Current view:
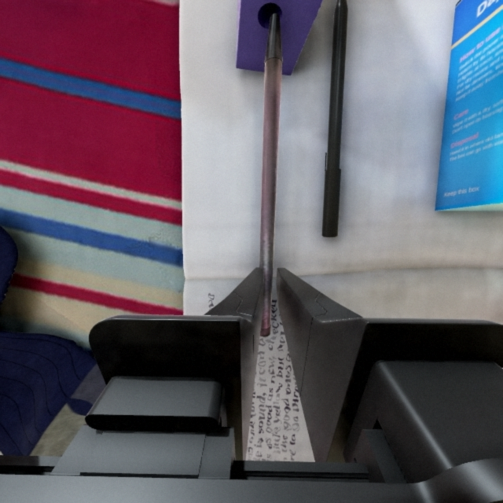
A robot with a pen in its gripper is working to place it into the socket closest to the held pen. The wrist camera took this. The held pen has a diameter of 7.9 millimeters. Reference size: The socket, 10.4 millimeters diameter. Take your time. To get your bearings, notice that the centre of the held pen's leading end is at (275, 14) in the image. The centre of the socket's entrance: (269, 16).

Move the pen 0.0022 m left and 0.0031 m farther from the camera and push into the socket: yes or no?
No. Tilt the pen's tail end 8 degrees closer to the camera, pivoting on its leading end. Then make that move, and slide it straight in.

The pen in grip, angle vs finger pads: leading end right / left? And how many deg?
1 degree right

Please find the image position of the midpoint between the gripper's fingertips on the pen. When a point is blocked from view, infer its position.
(267, 276)

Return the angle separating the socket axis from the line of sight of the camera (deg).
46

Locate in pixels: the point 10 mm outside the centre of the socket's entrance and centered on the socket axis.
(269, 42)

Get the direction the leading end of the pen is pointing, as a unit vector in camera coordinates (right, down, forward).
[0.02, -0.97, -0.23]

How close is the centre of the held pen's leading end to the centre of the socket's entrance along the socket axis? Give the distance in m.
0.0024 m

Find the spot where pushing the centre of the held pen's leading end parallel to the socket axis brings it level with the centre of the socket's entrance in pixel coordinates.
(275, 8)

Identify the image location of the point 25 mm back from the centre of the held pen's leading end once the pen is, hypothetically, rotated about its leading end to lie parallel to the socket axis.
(272, 80)
